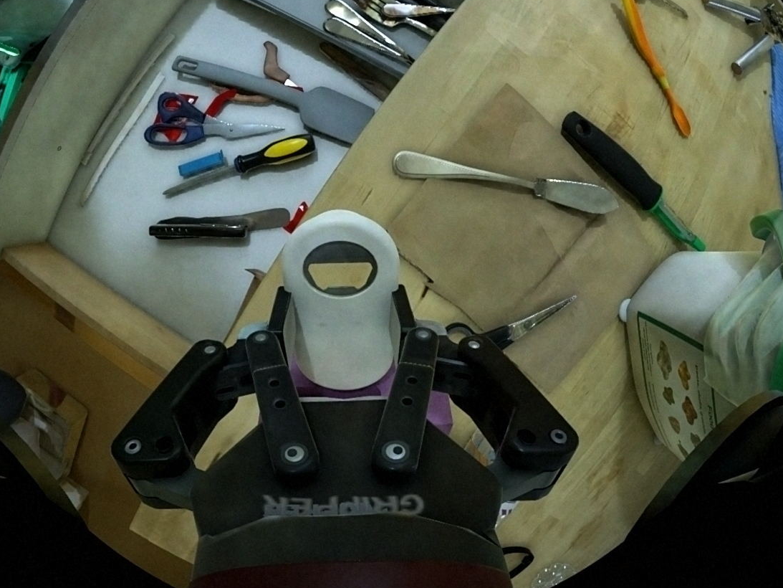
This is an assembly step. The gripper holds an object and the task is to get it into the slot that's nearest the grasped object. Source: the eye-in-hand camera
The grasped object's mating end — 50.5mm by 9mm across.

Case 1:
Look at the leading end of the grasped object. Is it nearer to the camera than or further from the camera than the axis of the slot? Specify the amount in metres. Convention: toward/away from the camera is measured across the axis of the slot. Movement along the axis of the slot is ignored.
further, 0.005 m
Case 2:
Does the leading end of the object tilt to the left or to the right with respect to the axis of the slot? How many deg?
0°
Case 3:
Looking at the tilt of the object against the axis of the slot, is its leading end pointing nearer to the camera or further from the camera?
nearer
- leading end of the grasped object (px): (345, 386)
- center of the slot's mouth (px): (333, 395)
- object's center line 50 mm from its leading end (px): (342, 319)
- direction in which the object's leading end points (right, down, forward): [0.02, 0.74, 0.67]
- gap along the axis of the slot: 0.000 m
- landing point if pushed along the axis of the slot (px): (345, 387)
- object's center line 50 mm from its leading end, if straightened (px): (342, 325)
